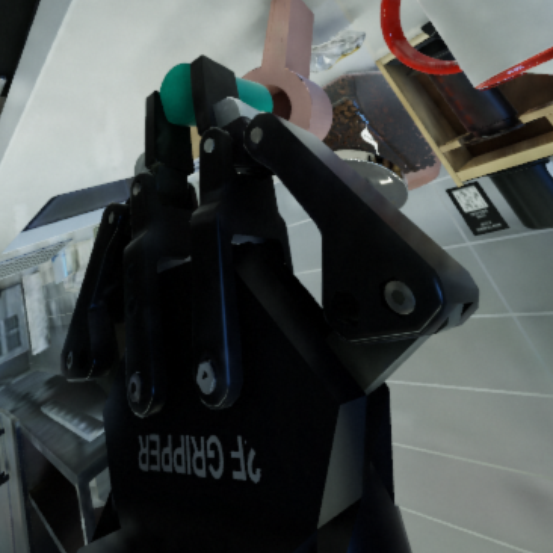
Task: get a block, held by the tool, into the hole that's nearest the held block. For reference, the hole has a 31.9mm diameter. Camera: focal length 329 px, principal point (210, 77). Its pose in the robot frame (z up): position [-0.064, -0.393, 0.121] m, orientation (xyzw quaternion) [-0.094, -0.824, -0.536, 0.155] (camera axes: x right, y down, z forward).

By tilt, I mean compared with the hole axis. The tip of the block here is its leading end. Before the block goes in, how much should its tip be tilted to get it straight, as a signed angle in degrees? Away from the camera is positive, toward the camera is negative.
+7°

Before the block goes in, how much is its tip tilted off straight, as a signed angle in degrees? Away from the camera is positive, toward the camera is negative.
-7°

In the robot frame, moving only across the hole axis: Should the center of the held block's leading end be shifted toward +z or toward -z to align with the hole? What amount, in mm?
-z, 1 mm

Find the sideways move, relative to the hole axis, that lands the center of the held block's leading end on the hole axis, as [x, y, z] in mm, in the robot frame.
[0.0, 0.0, -0.5]

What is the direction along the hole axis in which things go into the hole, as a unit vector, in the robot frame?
[-0.57, 0.82, 0.00]

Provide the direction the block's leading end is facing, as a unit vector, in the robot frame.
[-0.65, 0.76, 0.07]

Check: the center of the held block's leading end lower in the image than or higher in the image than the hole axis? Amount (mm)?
0 mm
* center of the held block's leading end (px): (251, 106)
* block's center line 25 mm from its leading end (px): (226, 101)
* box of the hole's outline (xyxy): [245, 84, 291, 133]
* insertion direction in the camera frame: [0.52, 0.15, 0.84]
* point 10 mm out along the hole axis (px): (261, 107)
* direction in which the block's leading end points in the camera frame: [0.62, 0.16, 0.76]
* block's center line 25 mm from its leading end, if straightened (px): (231, 102)
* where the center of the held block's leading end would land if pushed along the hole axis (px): (267, 109)
